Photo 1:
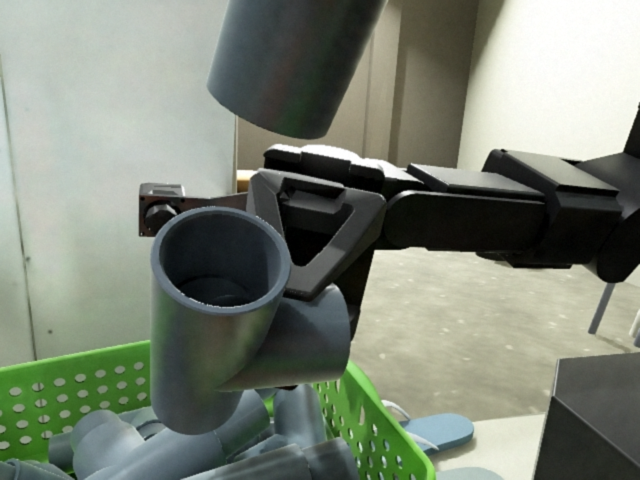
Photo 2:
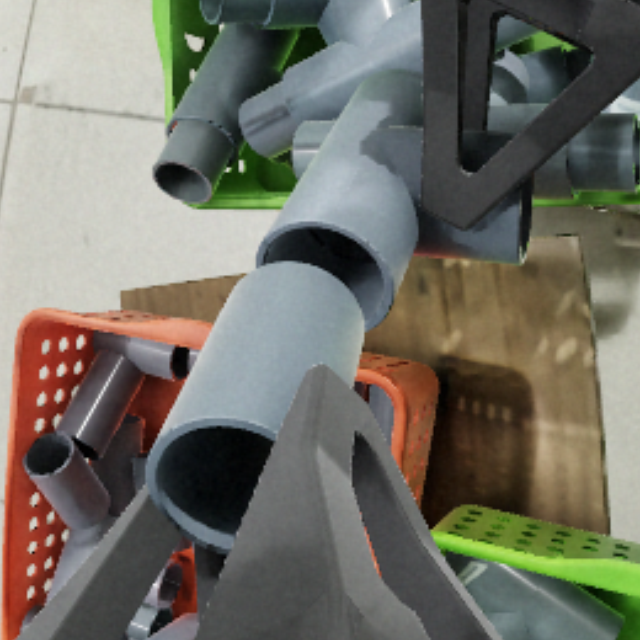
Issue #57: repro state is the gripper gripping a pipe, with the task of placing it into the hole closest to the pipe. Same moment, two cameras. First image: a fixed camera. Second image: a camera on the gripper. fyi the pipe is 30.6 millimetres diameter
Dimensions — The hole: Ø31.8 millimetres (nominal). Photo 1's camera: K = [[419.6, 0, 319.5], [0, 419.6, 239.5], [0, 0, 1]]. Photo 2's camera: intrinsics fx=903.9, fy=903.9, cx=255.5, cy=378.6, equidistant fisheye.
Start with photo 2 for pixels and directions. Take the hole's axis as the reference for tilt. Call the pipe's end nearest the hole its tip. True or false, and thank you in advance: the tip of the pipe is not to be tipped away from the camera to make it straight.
True
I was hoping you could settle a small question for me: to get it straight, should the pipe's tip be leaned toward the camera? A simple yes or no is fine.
Yes
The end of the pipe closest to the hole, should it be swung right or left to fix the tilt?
It should be swung right.
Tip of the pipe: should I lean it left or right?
Right.
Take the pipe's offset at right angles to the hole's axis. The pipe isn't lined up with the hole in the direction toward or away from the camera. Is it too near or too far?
Too near
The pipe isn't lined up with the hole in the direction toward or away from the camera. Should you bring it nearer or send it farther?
Farther
